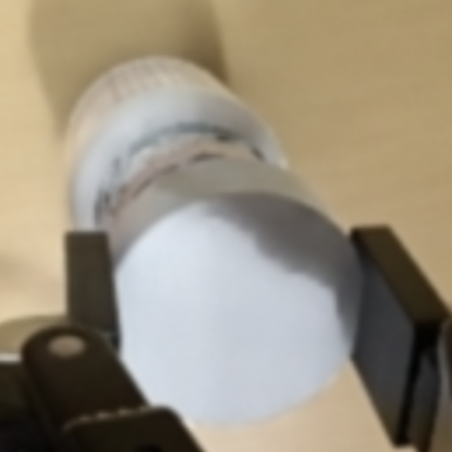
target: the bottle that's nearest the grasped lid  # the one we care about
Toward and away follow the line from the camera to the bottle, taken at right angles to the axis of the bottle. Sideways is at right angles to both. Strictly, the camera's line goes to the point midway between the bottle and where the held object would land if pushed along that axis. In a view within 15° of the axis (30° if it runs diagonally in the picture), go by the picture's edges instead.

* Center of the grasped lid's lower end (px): [224, 273]
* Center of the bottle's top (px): [210, 249]
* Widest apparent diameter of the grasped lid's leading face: 247 px
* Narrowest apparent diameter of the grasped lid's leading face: 218 px
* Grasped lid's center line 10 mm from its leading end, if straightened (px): [234, 293]
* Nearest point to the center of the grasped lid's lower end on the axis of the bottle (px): [223, 273]
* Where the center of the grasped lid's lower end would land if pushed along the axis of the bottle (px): [211, 249]
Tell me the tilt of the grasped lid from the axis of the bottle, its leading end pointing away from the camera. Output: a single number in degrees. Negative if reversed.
-4
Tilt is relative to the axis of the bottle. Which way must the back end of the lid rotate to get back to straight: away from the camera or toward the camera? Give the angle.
Toward the camera, 4°
